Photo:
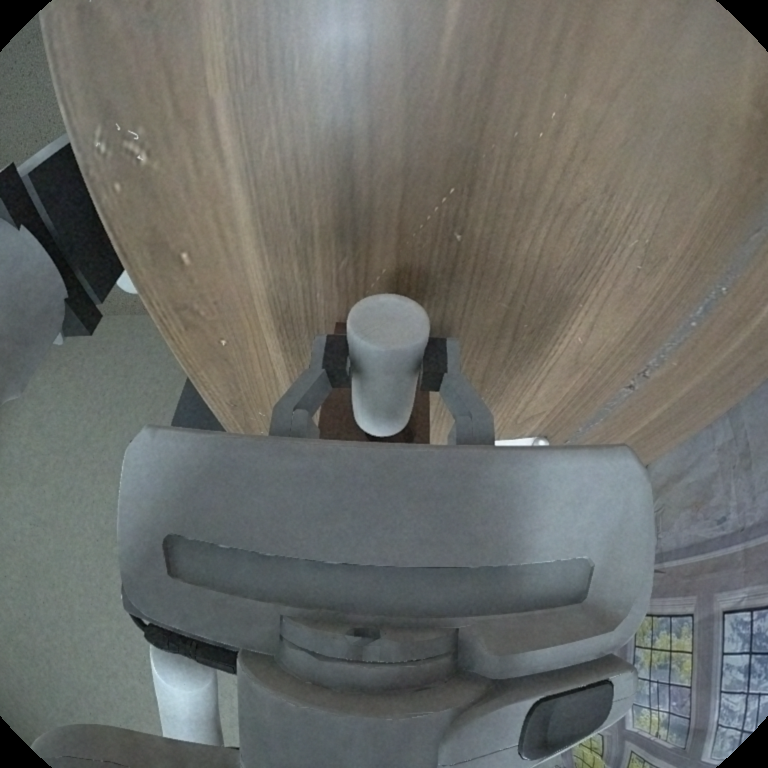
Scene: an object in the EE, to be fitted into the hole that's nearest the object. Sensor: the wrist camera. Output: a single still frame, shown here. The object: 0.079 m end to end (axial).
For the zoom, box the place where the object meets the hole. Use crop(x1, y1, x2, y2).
crop(270, 280, 520, 530)
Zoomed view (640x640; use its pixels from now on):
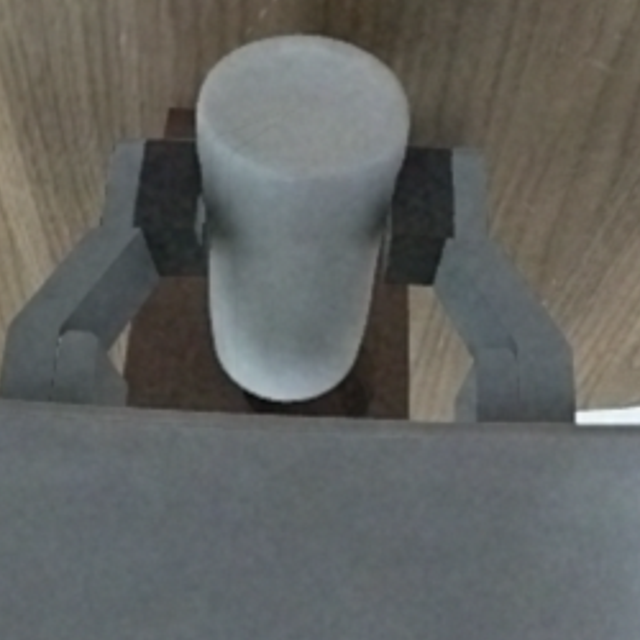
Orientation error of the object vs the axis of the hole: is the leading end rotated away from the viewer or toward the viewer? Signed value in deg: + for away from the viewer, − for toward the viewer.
2
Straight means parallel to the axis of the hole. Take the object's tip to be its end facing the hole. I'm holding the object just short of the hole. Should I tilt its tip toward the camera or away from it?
Toward the camera.
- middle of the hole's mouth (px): (308, 376)
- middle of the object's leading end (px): (286, 341)
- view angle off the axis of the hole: 26°
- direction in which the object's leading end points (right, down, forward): [-0.04, 0.52, 0.86]
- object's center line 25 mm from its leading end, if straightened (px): (291, 282)
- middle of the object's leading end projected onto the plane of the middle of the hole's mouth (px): (283, 374)
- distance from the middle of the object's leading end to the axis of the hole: 6.0 mm
